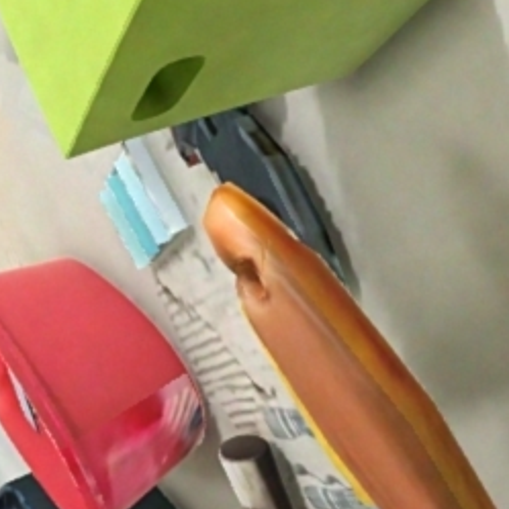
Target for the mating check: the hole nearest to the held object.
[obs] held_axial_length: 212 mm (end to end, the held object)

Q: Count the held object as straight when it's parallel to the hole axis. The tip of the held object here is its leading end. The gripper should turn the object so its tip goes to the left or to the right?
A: So the tip goes to the right.
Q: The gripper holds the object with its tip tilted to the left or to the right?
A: The tip is tilted to the left.
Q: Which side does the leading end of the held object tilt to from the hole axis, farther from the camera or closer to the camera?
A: closer
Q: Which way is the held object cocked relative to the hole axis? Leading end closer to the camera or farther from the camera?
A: closer
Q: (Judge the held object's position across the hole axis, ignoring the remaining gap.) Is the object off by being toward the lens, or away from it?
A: Toward the lens, 6 mm.
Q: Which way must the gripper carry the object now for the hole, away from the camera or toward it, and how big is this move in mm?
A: Away from the camera, 6 mm.
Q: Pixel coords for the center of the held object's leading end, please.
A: (217, 189)
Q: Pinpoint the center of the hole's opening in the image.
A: (166, 90)
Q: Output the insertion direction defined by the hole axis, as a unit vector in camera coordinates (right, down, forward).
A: [-0.50, -0.86, 0.12]
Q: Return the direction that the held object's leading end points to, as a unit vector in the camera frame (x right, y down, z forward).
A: [-0.55, -0.83, 0.06]
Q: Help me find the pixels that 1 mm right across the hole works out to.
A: 4.8
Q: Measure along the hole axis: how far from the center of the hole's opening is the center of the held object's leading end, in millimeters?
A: 25 mm
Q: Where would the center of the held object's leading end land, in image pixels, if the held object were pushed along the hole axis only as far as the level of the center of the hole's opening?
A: (157, 81)
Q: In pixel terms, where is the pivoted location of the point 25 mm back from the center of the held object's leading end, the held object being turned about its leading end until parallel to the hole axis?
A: (283, 304)
